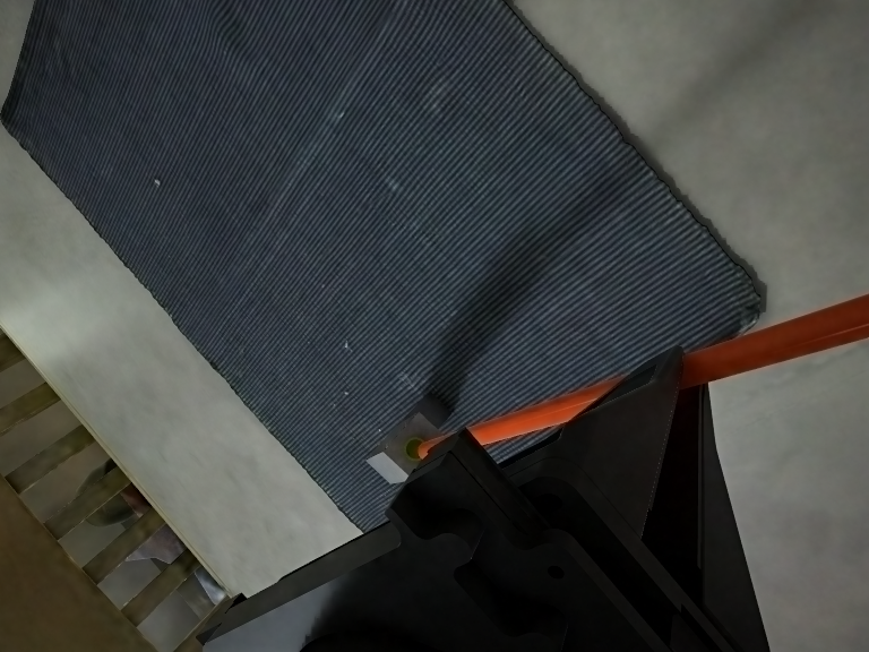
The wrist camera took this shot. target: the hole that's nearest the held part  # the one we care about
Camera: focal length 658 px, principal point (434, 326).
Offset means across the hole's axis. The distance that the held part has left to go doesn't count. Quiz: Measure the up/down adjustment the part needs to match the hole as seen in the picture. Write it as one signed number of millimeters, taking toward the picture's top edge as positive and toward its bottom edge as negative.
+1.2 mm
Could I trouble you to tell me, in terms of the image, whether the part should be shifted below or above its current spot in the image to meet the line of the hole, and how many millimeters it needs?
Above, 1.2 mm
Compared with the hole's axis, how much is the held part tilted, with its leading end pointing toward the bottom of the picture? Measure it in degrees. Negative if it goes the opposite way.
4
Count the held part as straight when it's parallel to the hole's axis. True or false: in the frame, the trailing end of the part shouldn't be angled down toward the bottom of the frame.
False
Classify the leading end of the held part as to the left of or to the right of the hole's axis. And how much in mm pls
Right, 4.1 mm
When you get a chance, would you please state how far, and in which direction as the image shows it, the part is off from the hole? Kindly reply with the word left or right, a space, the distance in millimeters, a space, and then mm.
right 4.1 mm
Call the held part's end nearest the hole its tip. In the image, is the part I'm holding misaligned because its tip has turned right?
No
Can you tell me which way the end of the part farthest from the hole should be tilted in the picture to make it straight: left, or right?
Left
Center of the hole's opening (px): (415, 449)
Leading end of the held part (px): (425, 451)
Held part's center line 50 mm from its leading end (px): (480, 434)
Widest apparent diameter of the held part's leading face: 18 px
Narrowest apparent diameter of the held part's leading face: 16 px
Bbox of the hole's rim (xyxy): [406, 439, 424, 458]
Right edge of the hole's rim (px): (425, 449)
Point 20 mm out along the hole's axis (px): (424, 445)
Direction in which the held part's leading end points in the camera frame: [-0.45, 0.29, 0.84]
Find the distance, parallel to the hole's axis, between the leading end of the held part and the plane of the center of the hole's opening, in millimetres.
Can't tell exactly from nearly end-on: roughly 0 to 13 mm. A look from the side would help.
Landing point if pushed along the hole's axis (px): (424, 451)
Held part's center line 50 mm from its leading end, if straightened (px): (453, 441)
